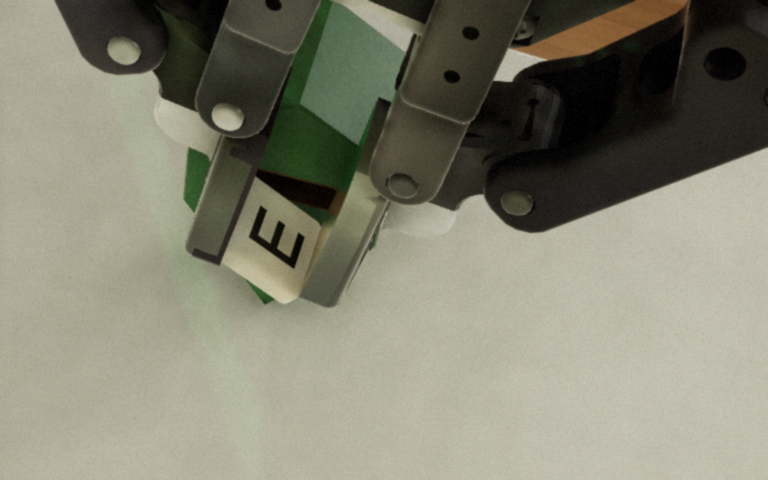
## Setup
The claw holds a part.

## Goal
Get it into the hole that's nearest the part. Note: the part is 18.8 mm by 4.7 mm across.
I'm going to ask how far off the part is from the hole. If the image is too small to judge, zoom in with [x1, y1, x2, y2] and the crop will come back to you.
[180, 150, 390, 360]
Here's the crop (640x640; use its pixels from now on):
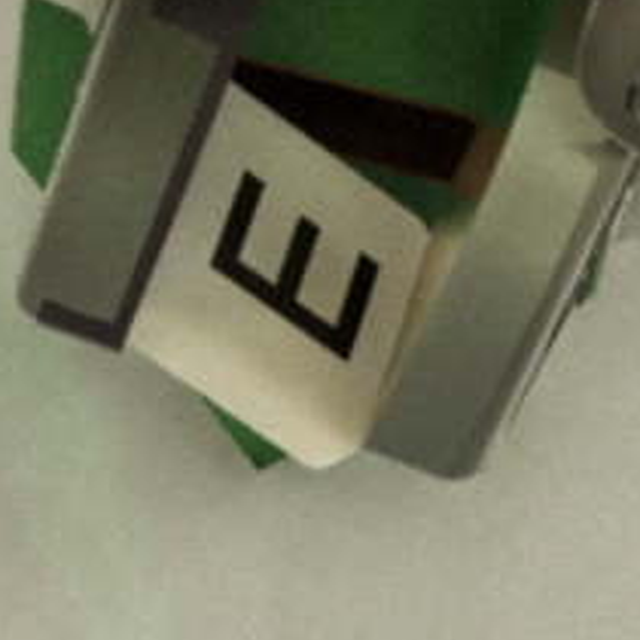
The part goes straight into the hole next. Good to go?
No. Twist the part 32° counterclockwise, as seen from its rear end. Then slide it straight in.
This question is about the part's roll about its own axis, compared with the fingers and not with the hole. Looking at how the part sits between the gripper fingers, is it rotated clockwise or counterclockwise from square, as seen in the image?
Clockwise
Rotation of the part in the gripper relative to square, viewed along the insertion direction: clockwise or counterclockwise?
Clockwise
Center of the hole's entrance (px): x=319, y=114
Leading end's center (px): x=305, y=158
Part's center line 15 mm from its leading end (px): x=242, y=338
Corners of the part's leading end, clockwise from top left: x=168, y=90, x=212, y=58, x=440, y=225, x=395, y=254
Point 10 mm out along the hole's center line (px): x=282, y=230
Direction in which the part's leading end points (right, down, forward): [0.21, -0.75, 0.63]
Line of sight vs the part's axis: 51°
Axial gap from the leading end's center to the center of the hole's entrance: 4 mm
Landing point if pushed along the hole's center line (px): x=320, y=113
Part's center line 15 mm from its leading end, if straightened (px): x=248, y=336
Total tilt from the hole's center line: 2°
